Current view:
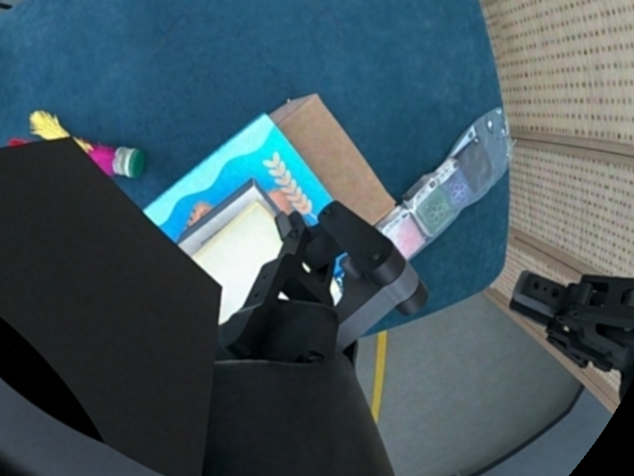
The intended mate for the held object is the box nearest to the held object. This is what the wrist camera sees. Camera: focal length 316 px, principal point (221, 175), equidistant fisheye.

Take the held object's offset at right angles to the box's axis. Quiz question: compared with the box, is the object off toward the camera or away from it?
Toward it
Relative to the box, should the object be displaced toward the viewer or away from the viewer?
Away from the viewer
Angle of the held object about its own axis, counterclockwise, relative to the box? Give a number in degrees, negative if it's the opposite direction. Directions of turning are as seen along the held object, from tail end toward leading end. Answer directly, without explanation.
5
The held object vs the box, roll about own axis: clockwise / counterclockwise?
counterclockwise
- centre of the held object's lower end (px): (256, 275)
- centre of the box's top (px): (265, 281)
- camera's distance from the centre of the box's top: 20.9 cm
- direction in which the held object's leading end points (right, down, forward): [0.05, -0.18, 0.98]
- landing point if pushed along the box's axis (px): (255, 273)
